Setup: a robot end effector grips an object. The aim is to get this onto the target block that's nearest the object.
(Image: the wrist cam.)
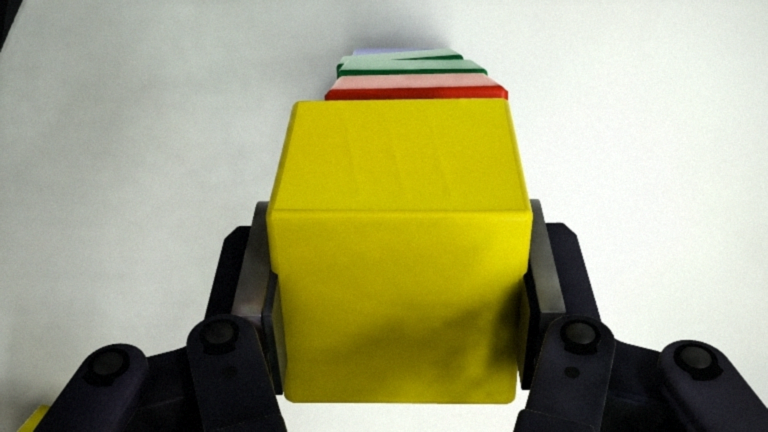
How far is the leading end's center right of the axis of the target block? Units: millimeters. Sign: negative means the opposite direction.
-4.8
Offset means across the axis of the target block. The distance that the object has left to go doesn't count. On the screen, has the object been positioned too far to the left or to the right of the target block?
It has been positioned too far to the left.
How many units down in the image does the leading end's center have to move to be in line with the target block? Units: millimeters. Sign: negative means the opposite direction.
2.3
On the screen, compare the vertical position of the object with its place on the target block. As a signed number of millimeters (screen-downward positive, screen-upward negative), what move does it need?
+2.3 mm
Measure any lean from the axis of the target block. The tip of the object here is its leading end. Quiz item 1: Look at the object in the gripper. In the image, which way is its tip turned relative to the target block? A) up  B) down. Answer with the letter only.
A
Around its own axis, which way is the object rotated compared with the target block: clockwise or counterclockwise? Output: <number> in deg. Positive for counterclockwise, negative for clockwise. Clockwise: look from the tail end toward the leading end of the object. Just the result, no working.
-0.3
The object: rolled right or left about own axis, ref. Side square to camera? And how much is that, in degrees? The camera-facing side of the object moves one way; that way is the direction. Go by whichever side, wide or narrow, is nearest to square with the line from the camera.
right, 0.1°
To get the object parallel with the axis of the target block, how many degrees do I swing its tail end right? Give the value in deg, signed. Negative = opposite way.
0.2
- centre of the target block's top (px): [417, 177]
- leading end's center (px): [400, 189]
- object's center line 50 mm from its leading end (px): [402, 321]
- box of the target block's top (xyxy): [323, 85, 508, 264]
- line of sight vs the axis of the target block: 11.5°
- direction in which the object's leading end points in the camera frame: [0.01, -0.55, 0.83]
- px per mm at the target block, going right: 3.6
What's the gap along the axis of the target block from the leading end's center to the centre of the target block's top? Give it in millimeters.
Unclear when looking along the axis: probably 12 to 37 mm. A look from the side would settle it.
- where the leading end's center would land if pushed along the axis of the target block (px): [399, 169]
